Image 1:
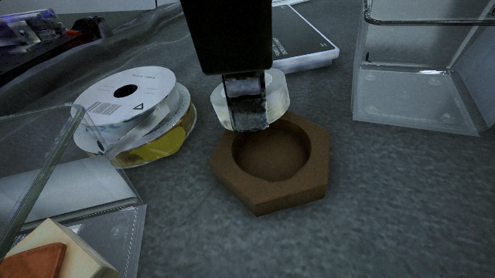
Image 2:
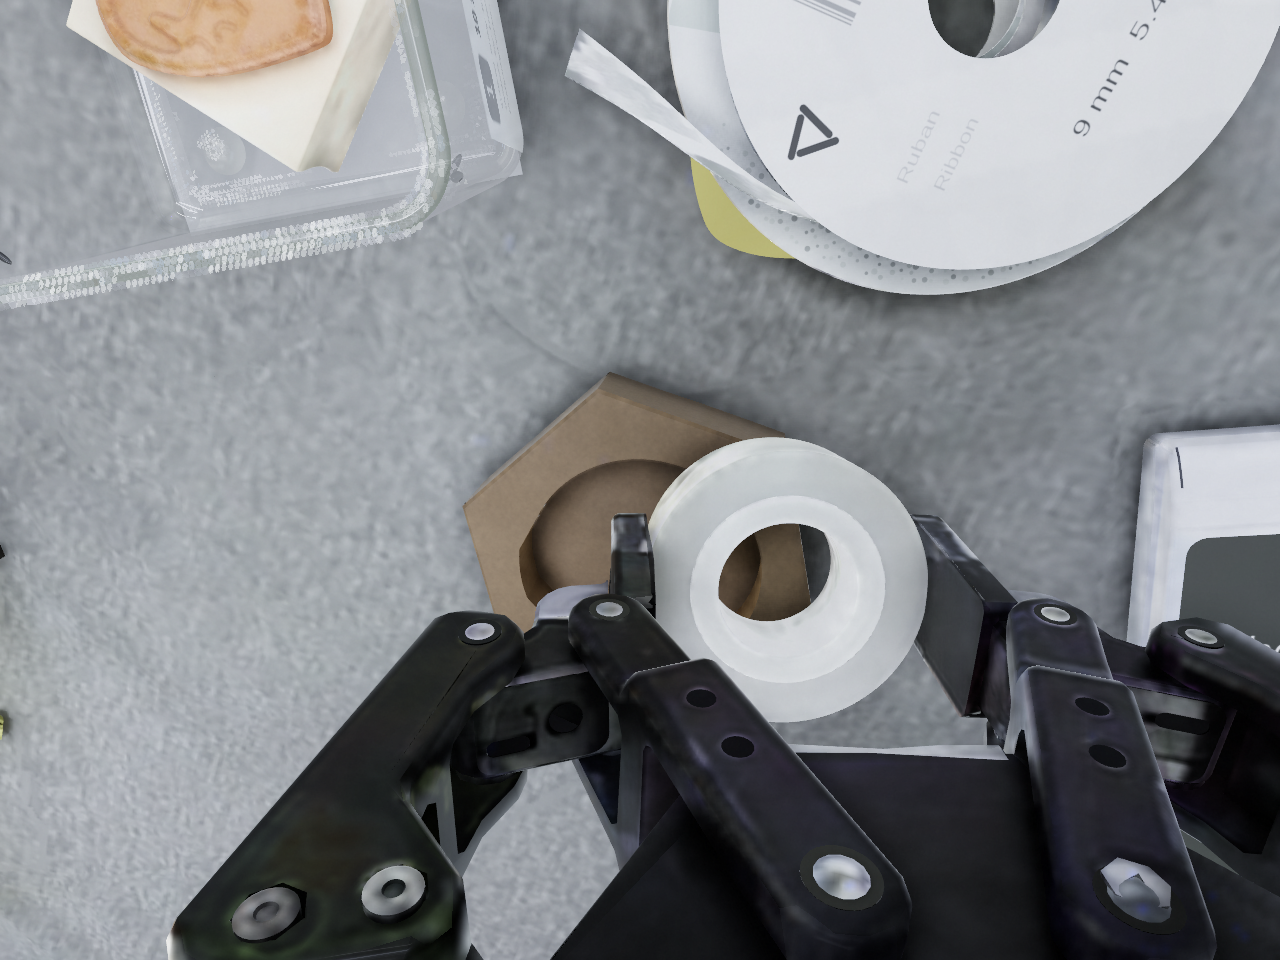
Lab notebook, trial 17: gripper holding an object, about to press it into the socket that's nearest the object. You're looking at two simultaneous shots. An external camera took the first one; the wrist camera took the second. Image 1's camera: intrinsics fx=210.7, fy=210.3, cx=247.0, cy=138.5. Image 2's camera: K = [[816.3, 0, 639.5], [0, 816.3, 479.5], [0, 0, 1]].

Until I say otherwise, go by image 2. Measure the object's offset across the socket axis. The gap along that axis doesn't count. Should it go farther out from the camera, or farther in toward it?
Farther out from the camera, 11.2 mm.
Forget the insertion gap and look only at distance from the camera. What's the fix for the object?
Move it away from the camera.
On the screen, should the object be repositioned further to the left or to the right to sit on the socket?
It should be repositioned further to the left.
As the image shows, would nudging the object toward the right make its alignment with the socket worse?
Yes
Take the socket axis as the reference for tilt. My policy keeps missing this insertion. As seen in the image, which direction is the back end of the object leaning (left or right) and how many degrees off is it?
Right, 8 degrees
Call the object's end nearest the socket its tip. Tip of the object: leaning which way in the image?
Left
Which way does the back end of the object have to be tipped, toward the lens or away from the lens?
Away from the lens
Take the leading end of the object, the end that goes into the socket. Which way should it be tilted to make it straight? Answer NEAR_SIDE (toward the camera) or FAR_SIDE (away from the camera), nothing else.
NEAR_SIDE
